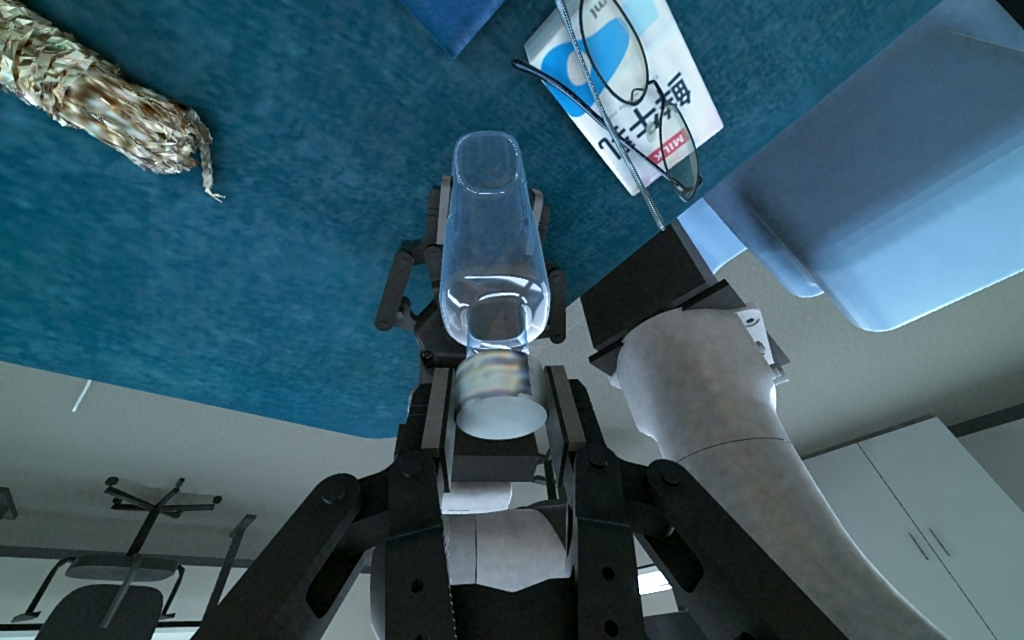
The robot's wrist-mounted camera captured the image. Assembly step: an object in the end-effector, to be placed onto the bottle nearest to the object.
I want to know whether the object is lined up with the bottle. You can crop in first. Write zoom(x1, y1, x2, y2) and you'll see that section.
zoom(430, 300, 570, 440)
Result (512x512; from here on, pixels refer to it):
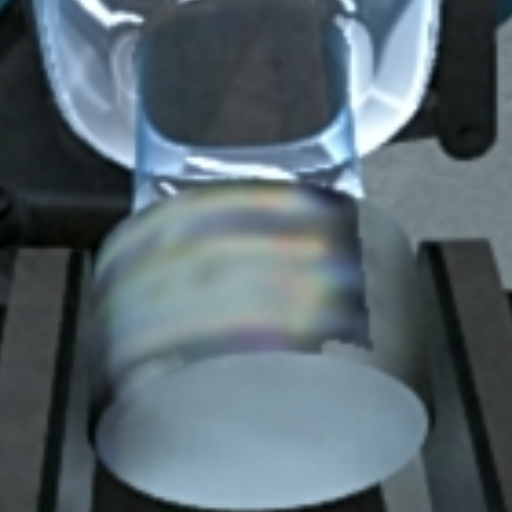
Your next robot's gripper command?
Move the object 2.9 mm away from the camera. Then guide it straight on.
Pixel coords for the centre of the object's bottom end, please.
(255, 277)
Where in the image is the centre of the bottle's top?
(250, 228)
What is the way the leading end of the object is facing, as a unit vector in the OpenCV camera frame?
[-0.07, -0.75, 0.65]
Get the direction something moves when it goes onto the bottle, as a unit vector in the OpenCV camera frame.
[-0.07, -0.74, 0.67]
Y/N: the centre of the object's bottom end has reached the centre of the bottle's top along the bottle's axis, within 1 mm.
No
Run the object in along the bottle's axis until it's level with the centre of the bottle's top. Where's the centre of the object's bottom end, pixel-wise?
(252, 212)
